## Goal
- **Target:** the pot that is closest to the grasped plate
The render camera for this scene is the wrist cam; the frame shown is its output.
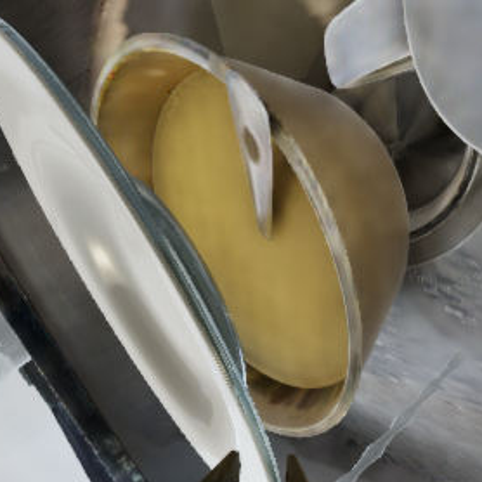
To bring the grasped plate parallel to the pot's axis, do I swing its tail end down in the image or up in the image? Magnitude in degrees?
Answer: 1 degree up
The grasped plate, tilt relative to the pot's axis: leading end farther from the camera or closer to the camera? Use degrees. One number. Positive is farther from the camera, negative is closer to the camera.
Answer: -7
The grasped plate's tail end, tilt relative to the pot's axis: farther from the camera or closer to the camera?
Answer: farther
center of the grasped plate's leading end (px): [176, 293]
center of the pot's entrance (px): [197, 282]
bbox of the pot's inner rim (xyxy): [98, 51, 345, 429]
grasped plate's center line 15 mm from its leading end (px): [150, 307]
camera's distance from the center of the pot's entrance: 19.3 cm
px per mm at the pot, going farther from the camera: 0.8
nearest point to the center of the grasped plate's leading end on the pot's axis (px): [174, 293]
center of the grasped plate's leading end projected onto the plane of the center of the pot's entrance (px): [198, 281]
